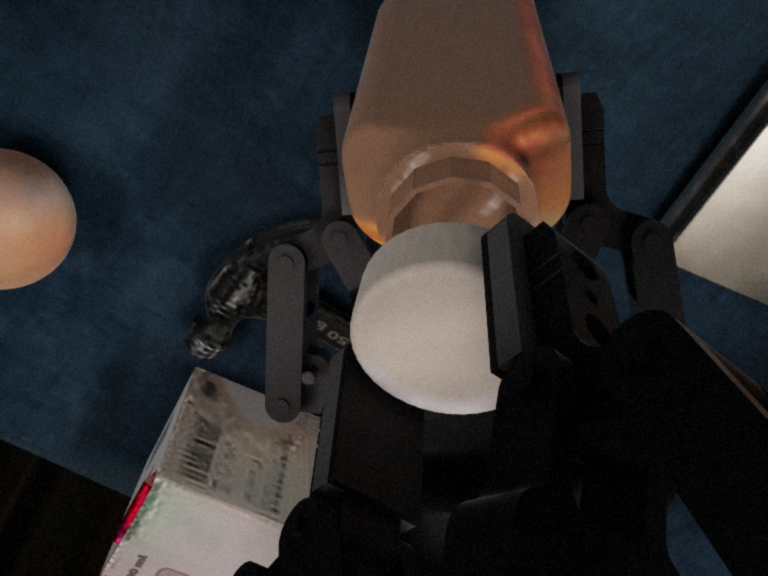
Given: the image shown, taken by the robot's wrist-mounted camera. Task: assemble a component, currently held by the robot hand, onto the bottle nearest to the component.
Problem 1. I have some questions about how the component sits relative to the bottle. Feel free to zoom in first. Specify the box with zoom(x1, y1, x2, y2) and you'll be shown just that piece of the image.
zoom(320, 60, 680, 420)
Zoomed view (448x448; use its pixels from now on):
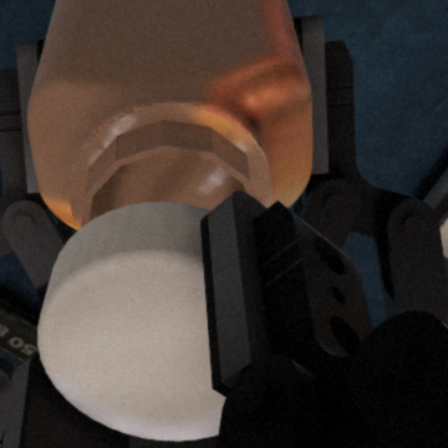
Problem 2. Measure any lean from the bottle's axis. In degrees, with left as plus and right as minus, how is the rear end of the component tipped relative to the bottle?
+4°
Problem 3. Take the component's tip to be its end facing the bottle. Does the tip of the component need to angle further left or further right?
Further left
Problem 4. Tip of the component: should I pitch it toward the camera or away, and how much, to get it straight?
Away, 2°
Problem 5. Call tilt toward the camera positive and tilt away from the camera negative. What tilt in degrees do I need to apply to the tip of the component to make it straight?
-2°
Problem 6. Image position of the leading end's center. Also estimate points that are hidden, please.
(167, 298)
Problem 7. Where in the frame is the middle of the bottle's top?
(170, 226)
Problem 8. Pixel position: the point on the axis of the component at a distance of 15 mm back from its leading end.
(160, 356)
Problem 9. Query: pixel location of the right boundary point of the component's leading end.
(288, 304)
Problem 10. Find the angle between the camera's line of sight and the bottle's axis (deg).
32°
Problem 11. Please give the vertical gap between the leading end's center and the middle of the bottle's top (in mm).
24.1 mm
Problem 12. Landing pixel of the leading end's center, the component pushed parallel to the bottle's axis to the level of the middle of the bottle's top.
(167, 224)
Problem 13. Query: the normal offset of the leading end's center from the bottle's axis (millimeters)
0.7 mm
